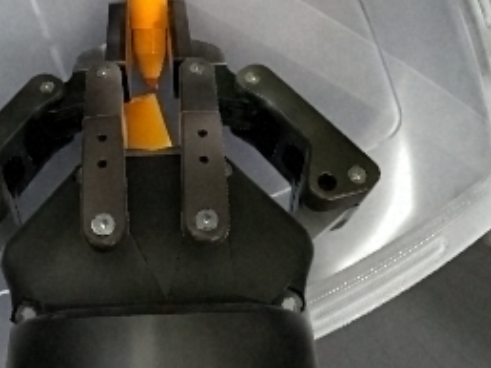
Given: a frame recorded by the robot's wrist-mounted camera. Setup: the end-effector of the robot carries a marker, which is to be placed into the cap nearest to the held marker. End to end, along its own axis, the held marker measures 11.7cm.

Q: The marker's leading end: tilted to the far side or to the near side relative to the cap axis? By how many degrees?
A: Far side, 5 deg
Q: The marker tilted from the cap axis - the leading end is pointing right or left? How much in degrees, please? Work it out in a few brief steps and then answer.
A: Leading end at [152, 88]
30 mm back along its center line: [149, 19]
If it were straight, that would be at [134, 22]
The difference has a component of 15.1 px right
At about 2.3 px/mm, that's 15.1 / 2.3 = 6.6 mm
Its tail end leans asin(6.6 / 30) = 13° that way, so its leading end points left
Final answer: Left, 13 deg
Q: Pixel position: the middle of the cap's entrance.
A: [136, 99]
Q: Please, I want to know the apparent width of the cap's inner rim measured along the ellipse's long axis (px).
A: 32 px
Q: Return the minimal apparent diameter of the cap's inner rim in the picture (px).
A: 3 px
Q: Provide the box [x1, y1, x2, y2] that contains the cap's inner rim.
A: [121, 94, 152, 103]
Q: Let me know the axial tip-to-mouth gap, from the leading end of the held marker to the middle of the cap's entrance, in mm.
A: 2.4 mm
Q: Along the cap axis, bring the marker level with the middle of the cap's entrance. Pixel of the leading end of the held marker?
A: [154, 93]
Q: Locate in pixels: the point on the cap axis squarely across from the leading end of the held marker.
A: [135, 93]
